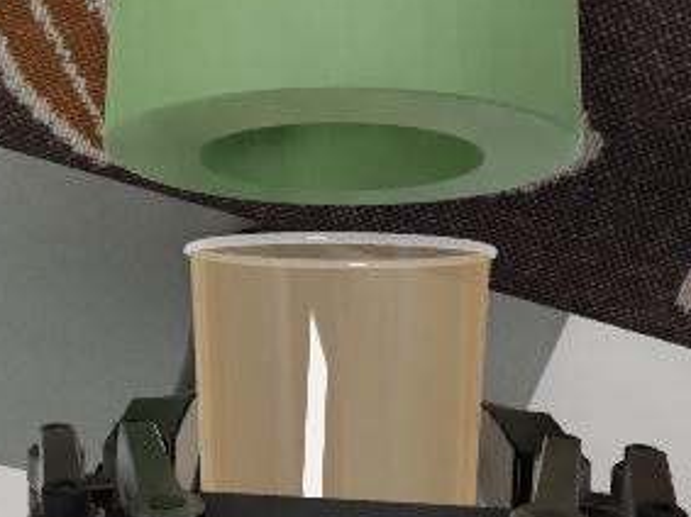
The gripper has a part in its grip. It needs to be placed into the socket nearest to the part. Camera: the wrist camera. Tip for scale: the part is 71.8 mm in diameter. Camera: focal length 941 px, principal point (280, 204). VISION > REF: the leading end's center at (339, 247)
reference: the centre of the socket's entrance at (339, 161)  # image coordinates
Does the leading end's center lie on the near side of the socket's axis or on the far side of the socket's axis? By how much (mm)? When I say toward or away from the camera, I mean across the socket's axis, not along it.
Can't tell exactly from this view: probably between 30 mm to the near side and 18 mm to the near side. I'd look again from closer, or from another side.
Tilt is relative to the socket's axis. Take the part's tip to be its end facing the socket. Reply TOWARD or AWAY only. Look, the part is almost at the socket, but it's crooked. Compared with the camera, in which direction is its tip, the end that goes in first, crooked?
TOWARD
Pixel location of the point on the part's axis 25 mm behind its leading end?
(337, 356)
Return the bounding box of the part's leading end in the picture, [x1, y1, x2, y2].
[185, 230, 496, 260]
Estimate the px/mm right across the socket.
3.8
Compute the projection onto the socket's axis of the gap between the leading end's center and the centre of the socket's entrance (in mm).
26
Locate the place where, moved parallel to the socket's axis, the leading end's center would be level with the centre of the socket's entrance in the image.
(339, 138)
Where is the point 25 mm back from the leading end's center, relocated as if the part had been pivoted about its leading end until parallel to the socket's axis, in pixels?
(338, 356)
